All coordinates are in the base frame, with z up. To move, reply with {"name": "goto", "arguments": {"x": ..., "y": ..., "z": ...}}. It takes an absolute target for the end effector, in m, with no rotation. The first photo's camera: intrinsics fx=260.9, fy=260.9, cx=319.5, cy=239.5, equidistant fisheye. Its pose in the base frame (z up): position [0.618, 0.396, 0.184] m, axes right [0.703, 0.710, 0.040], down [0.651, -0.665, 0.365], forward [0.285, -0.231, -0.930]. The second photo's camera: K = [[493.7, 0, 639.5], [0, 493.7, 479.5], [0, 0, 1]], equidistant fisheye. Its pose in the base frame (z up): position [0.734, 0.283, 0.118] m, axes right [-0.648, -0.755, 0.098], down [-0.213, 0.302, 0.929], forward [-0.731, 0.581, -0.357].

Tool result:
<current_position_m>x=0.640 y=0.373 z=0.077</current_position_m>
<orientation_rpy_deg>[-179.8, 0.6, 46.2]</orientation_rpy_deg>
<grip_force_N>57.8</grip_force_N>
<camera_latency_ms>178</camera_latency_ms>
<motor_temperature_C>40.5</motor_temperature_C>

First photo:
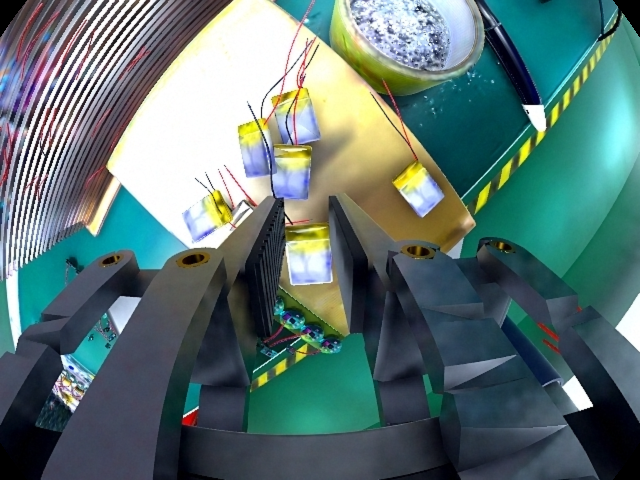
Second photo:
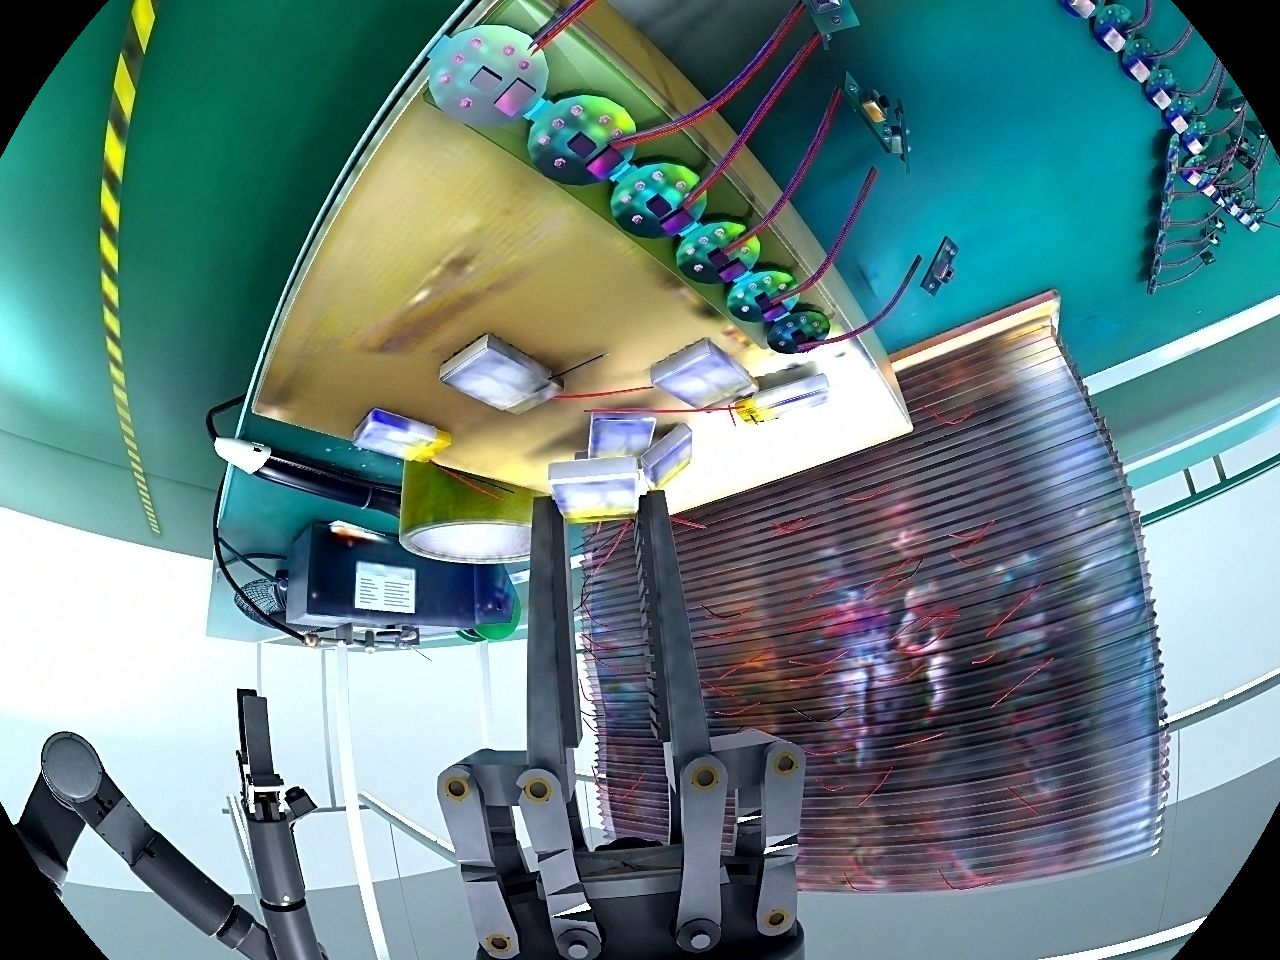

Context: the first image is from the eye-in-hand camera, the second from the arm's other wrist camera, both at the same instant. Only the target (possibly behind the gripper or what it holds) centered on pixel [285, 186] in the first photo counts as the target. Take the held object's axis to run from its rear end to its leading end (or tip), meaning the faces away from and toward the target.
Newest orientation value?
[-179.8, 0.6, 46.2]
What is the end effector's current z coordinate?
0.077 m
